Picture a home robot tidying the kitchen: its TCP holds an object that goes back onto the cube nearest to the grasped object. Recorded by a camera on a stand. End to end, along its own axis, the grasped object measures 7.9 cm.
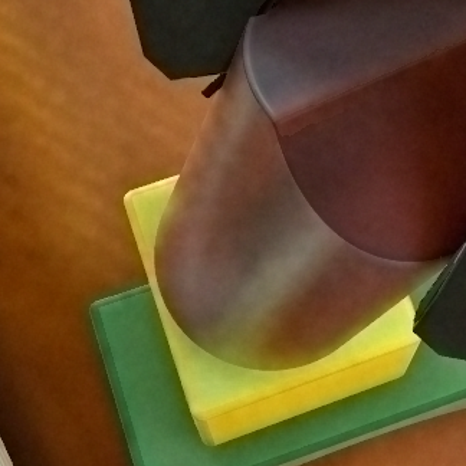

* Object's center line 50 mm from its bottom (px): (357, 146)
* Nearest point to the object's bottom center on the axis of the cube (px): (273, 255)

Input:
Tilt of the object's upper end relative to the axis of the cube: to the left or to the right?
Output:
Right

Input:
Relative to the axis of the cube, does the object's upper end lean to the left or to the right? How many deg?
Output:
Right, 9°
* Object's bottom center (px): (270, 256)
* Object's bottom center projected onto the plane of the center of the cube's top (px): (270, 266)
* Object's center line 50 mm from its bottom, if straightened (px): (266, 138)
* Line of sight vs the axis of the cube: 12°
